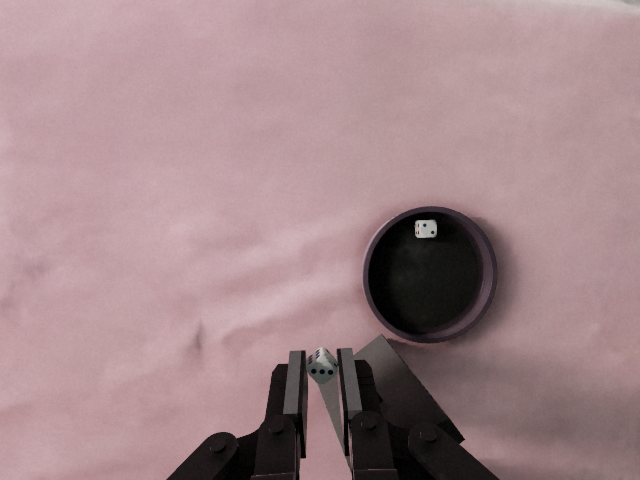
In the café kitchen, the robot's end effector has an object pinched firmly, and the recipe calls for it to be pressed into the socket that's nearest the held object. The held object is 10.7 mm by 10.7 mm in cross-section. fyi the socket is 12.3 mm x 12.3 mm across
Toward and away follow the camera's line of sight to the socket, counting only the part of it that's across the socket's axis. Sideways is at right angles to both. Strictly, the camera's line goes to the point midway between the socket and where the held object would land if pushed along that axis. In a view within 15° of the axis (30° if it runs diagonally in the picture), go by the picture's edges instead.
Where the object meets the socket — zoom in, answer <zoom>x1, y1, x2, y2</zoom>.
<zoom>270, 330, 410, 470</zoom>
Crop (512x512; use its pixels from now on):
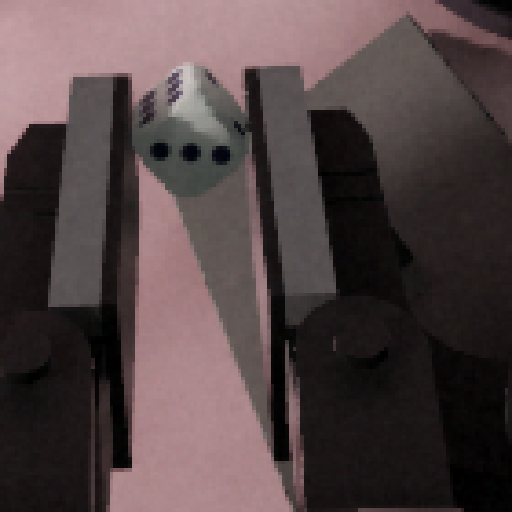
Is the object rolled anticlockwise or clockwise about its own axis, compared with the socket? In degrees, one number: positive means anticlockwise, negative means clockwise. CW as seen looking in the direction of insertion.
-7
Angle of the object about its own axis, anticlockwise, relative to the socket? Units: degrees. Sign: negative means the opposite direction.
-7
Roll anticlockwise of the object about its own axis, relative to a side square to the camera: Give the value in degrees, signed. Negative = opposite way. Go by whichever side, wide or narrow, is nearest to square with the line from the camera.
-18
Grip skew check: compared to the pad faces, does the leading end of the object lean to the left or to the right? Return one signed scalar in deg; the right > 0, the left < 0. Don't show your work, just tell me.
+37
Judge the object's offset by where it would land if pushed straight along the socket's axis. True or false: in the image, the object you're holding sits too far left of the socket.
True
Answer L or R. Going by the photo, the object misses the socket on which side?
L
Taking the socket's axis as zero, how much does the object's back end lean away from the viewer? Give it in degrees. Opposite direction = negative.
+11
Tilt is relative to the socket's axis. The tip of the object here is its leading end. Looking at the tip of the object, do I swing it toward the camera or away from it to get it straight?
Away
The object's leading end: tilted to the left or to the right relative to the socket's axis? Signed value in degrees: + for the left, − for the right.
-1
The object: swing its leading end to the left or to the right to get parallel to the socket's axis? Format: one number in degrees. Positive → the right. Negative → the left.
-1
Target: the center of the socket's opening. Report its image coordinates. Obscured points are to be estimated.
(373, 284)
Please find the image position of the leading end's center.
(218, 162)
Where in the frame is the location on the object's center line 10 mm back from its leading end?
(164, 101)
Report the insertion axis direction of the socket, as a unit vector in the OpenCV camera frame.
[0.56, 0.76, 0.34]
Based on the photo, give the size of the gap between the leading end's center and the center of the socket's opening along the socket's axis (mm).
30 mm
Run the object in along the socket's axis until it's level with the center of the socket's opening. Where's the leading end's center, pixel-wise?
(349, 315)
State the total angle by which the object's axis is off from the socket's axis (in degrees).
11 degrees
